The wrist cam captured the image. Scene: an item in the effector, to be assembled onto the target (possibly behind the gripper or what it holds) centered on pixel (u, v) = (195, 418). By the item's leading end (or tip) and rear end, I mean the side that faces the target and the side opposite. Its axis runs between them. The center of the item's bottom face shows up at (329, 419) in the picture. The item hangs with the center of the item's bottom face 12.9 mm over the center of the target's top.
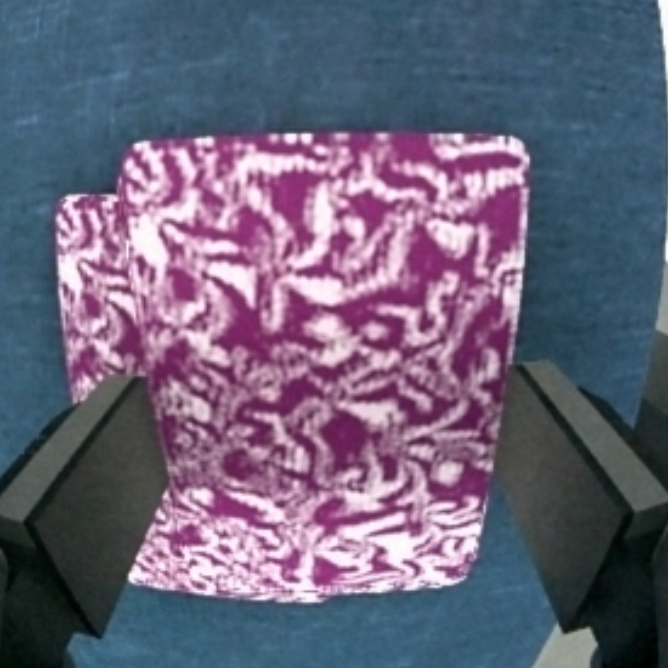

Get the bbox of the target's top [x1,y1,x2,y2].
[54, 194, 354, 578]

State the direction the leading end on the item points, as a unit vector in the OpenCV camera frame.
[0.02, -0.24, 0.97]

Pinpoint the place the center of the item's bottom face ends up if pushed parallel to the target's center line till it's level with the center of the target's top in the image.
(328, 387)

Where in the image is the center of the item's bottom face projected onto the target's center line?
(176, 451)

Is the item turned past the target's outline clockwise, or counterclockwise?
counterclockwise

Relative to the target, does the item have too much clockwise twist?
No.

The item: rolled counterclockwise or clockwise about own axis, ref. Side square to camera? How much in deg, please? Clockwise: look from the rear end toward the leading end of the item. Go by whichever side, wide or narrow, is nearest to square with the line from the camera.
0°

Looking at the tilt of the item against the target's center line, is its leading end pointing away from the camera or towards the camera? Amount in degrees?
5° towards

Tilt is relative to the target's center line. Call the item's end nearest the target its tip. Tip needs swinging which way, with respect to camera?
Away from the camera.

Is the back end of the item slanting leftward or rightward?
It slants rightward.

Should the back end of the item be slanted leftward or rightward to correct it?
It should be slanted leftward.

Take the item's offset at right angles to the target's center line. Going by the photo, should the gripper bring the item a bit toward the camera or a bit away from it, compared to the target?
A bit away from the camera, 15.6 mm.
